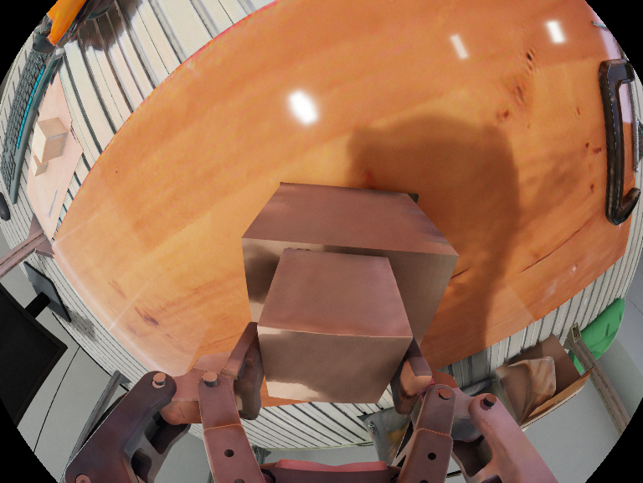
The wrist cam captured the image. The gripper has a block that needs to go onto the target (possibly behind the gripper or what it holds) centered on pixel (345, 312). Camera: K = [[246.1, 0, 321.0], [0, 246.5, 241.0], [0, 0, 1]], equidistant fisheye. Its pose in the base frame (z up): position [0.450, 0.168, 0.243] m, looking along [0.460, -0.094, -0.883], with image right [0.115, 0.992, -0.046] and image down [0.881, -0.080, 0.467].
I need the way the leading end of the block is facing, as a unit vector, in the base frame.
[0.00, 0.00, -1.00]
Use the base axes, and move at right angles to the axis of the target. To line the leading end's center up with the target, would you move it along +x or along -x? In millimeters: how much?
+x, 18.5 mm
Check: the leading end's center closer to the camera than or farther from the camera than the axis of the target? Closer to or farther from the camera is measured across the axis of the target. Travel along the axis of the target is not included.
Closer
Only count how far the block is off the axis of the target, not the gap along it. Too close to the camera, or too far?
Too close.
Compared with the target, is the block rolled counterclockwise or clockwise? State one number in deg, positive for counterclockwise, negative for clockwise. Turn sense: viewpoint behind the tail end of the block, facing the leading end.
-1
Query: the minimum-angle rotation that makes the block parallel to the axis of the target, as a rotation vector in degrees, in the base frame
[0, 0, 0]
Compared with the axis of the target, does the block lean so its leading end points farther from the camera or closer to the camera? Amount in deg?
0°
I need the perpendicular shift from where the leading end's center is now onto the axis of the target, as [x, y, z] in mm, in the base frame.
[18.5, 7.6, 0.0]
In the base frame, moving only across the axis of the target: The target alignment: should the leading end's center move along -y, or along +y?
+y
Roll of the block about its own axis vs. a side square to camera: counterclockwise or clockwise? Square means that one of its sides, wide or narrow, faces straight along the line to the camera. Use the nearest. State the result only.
Clockwise
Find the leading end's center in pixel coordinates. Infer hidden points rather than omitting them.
[331, 293]
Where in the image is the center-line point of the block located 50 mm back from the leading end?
[329, 360]
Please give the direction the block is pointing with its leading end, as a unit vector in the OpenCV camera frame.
[0.05, -0.47, 0.88]
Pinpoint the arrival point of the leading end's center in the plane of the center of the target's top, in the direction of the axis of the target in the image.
[331, 292]
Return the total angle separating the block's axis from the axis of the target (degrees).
0°
